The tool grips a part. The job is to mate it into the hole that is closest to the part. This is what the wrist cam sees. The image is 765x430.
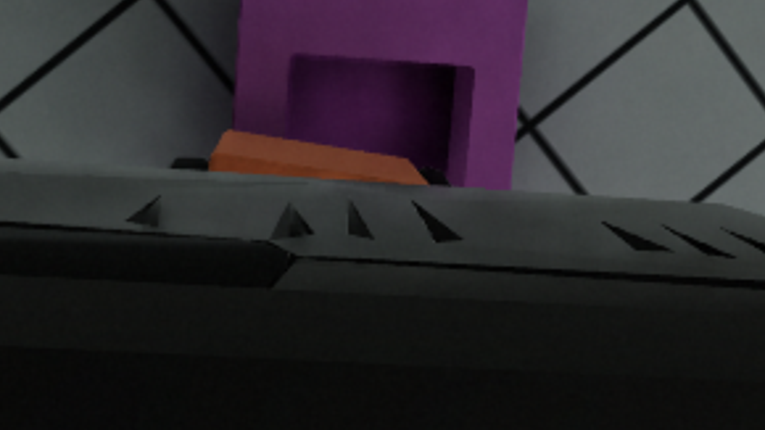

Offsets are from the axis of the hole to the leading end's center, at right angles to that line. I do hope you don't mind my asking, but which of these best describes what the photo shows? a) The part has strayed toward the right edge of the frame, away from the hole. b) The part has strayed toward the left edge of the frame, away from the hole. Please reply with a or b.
b
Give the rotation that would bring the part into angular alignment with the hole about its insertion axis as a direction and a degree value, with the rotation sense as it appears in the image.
anticlockwise 5 deg
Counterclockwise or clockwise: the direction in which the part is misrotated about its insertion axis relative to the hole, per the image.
clockwise
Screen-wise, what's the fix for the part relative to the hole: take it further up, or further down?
Take it further up on the screen.
